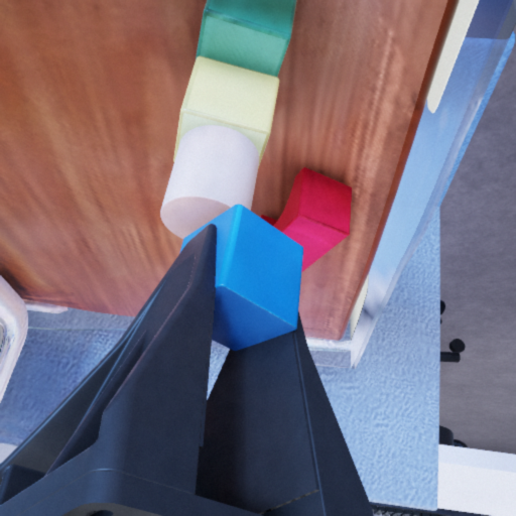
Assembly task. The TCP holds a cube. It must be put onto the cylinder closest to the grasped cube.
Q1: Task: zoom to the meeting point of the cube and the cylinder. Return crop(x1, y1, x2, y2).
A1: crop(100, 150, 360, 410)
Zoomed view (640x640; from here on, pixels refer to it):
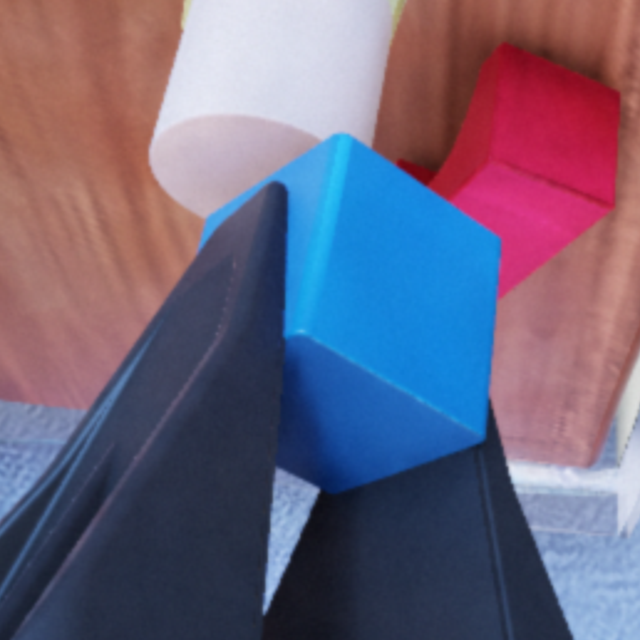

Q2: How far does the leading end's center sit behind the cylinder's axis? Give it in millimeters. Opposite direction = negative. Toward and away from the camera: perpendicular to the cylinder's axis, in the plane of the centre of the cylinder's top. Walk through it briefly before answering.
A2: Leading end at [352, 229], cylinder at [255, 180]
Gap along the axis ≈ 3.4 mm
Pushed straight on, it lands at [356, 208]
Its miss has a component of 6.5 px away from the viewer
Scale that way ≈ 4.06 px/mm
Offset = 6.5 / 4.06 = 1.6 mm
Final answer: 1.6

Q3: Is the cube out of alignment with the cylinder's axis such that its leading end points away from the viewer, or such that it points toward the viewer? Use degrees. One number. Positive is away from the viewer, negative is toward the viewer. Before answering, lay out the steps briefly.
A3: Leading end at [352, 229]
20 mm back along its center line: [330, 358]
If it were straight, that would be at [328, 364]
The difference has a component of 5.8 px toward the viewer
At about 3.49 px/mm, that's 5.8 / 3.49 = 1.7 mm
Its tail end leans asin(1.7 / 20) = 5° that way, so its leading end points away from the viewer
Final answer: 5

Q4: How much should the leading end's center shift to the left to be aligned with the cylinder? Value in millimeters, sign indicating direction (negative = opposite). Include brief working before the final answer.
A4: Leading end at [352, 229], cylinder at [255, 180]
Gap along the axis ≈ 3.4 mm
Pushed straight on, it lands at [356, 208]
Its miss has a component of 104.6 px to the right
Scale that way ≈ 7.55 px/mm
Offset = 104.6 / 7.55 = 13.9 mm
Final answer: 13.9
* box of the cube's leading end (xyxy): [201, 125, 508, 314]
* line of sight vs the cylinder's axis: 57 degrees
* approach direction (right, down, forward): [0.14, -0.85, 0.50]
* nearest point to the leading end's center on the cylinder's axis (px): [250, 201]
